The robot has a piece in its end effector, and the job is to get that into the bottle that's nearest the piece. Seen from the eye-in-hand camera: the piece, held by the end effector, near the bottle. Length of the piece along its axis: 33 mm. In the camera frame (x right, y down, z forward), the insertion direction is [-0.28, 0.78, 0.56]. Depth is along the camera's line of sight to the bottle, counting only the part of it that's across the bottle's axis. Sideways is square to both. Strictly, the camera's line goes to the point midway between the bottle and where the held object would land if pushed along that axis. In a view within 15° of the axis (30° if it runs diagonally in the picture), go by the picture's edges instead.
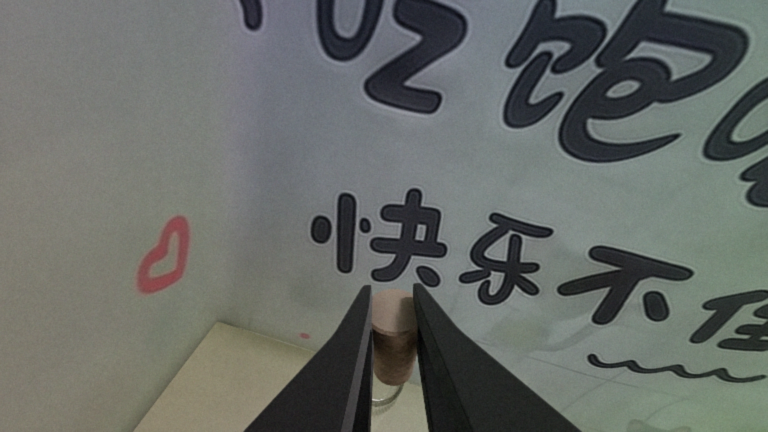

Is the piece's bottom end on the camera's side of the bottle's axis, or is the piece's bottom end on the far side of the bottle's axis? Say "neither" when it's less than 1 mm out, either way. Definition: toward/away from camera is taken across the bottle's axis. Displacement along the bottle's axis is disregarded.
Far side

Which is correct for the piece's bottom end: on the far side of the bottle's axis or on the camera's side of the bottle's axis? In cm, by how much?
Far side, 0.37 cm

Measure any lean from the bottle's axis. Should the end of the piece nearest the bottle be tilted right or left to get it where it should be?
left

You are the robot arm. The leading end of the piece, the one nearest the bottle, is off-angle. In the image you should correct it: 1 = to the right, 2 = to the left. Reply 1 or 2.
2
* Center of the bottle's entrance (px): (374, 368)
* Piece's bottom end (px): (393, 367)
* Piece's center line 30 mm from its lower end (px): (394, 315)
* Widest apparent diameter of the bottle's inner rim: 55 px
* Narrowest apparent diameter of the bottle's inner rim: 48 px
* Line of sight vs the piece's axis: 35°
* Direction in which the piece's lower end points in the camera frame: [0.00, 0.89, 0.46]
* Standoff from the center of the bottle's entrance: 0.25 cm
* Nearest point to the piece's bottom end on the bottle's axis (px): (376, 365)
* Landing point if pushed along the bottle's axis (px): (391, 370)
